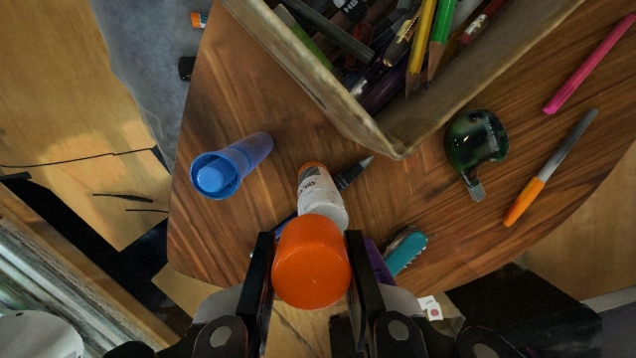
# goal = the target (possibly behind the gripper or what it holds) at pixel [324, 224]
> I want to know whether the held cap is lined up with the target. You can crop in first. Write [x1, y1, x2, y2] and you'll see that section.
[230, 180, 350, 300]
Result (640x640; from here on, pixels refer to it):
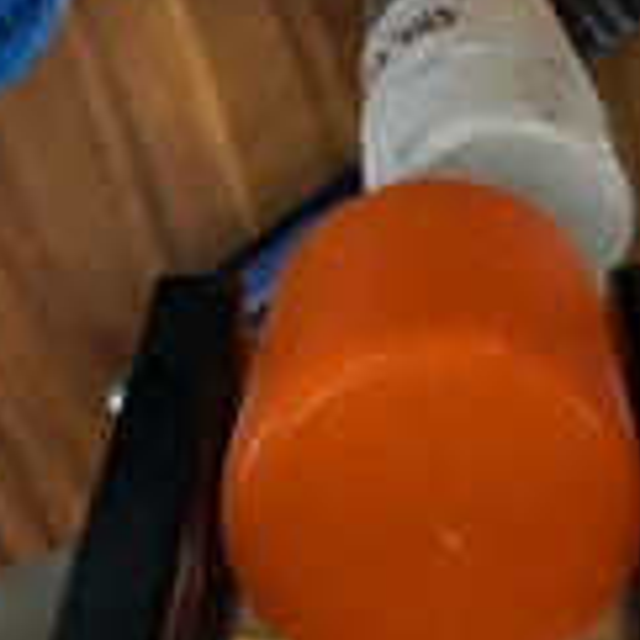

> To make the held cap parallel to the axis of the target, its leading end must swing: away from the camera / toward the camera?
toward

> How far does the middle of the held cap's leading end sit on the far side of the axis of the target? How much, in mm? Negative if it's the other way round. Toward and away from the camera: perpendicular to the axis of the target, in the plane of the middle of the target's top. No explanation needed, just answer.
+1.1

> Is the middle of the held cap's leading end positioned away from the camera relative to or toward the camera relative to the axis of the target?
away

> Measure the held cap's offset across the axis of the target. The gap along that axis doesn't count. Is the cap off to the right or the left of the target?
It's off to the left.

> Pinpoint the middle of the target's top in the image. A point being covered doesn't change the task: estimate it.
x=505, y=239

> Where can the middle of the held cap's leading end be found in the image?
x=435, y=330

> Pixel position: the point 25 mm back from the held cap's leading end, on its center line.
x=445, y=526

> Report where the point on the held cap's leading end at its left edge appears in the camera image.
x=270, y=360

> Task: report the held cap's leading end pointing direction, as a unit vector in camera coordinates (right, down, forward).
[-0.05, -0.23, 0.97]

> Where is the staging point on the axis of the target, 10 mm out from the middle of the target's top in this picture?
x=518, y=292

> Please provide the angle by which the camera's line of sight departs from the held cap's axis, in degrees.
28.5°

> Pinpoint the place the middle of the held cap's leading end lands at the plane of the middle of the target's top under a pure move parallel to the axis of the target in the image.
x=428, y=264
